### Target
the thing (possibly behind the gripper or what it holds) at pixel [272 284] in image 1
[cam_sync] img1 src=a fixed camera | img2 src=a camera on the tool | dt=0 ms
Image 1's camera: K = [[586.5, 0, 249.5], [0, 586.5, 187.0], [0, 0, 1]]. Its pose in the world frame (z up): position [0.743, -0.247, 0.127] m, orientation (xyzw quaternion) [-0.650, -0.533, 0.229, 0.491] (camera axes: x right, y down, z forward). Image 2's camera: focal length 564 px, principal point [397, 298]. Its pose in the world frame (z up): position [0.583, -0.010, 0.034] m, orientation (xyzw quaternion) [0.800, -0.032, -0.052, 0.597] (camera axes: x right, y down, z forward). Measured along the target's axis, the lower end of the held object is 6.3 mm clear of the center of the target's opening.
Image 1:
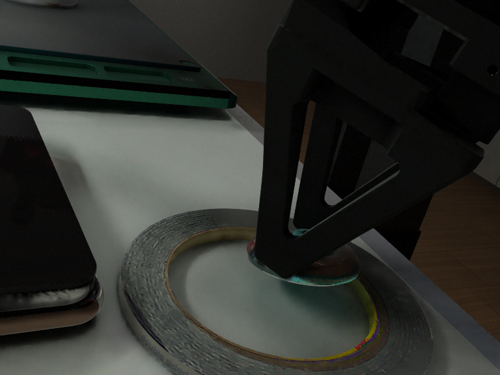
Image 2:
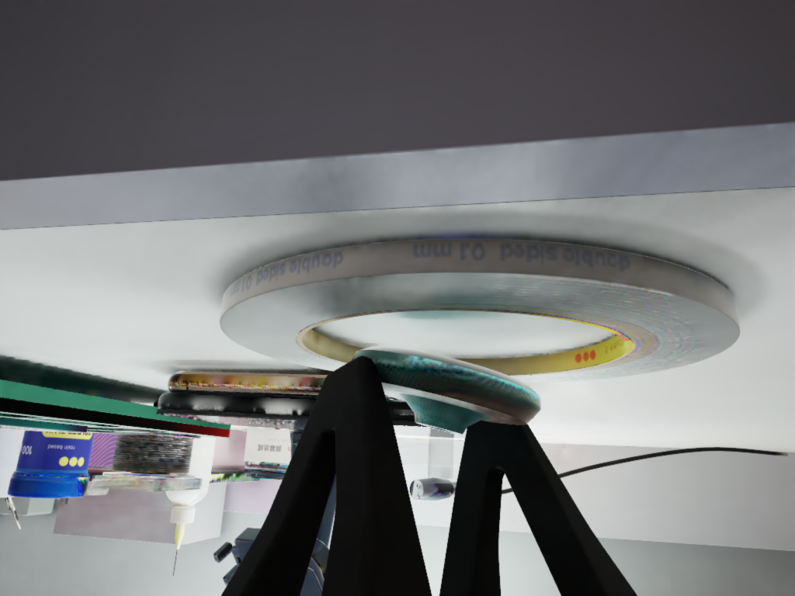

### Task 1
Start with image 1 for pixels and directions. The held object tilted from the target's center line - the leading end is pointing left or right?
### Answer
right
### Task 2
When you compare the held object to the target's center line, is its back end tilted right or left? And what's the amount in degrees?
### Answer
left, 7°
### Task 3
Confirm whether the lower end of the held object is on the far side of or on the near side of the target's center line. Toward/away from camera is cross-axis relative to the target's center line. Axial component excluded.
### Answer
far side
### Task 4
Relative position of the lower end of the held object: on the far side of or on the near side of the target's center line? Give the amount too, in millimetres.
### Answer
far side, 8.3 mm
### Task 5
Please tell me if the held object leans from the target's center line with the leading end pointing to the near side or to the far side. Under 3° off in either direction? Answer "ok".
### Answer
near side
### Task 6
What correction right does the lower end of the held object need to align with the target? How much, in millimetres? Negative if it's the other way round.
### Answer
-8.7
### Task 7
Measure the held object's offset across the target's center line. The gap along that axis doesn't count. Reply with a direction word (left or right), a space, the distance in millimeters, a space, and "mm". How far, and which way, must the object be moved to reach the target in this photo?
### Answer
left 8.7 mm
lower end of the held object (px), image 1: [301, 266]
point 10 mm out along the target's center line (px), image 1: [278, 261]
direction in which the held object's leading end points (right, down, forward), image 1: [-0.14, 0.96, 0.24]
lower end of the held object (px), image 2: [448, 368]
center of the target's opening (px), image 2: [459, 351]
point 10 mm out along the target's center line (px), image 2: [459, 391]
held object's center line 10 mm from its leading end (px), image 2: [437, 411]
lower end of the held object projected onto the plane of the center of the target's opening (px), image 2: [448, 341]
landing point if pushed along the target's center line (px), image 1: [297, 279]
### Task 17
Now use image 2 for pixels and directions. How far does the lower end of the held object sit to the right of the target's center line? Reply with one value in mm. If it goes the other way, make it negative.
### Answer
-2.7
